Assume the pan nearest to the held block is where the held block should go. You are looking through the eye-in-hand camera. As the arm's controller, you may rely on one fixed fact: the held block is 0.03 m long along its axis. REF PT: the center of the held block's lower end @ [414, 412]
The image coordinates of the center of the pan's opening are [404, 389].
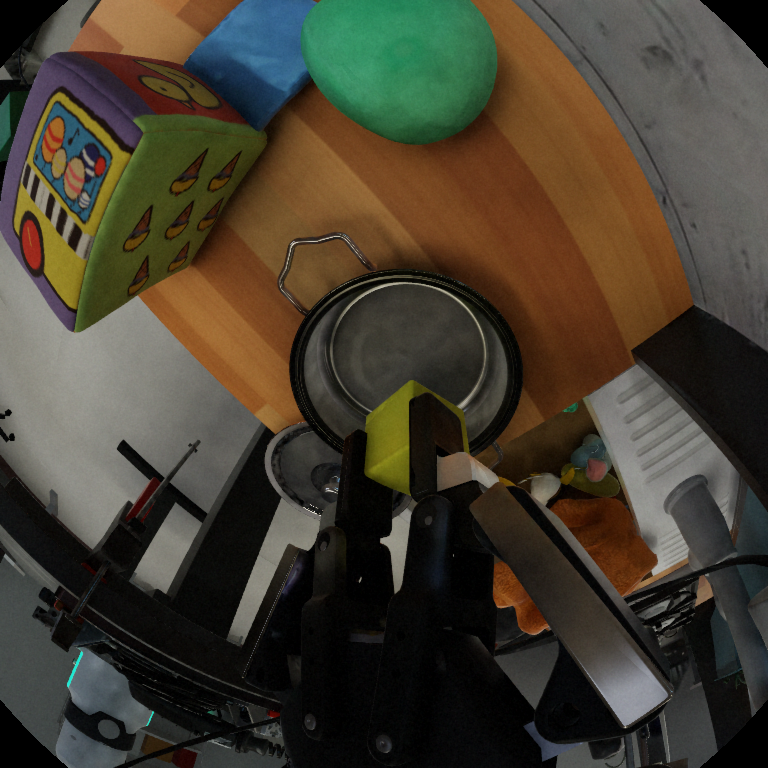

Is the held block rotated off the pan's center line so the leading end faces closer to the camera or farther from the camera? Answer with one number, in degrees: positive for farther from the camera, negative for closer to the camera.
-15

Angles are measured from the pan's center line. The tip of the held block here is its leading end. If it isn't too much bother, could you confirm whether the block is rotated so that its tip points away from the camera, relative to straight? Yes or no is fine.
No

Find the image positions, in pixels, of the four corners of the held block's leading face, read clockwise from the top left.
[365, 415], [411, 376], [464, 409], [417, 441]

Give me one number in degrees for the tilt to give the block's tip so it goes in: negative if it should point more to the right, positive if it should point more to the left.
-5°

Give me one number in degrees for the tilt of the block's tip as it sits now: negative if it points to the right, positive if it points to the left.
+5°

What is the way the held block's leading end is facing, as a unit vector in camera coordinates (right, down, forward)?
[0.04, -0.71, 0.70]

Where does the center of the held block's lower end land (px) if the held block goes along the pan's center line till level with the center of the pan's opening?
[415, 402]

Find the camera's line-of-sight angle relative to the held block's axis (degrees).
50

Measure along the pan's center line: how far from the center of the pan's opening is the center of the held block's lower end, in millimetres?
7.5 mm

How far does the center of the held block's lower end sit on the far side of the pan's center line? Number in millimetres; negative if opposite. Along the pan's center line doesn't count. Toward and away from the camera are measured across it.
6.1

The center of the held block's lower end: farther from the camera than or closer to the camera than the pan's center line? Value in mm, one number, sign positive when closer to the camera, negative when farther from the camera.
-6.1

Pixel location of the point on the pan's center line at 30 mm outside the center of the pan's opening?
[398, 434]

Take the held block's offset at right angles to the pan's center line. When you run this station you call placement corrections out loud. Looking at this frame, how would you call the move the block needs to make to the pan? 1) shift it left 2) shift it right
1

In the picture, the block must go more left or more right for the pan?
More left

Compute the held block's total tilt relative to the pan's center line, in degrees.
15
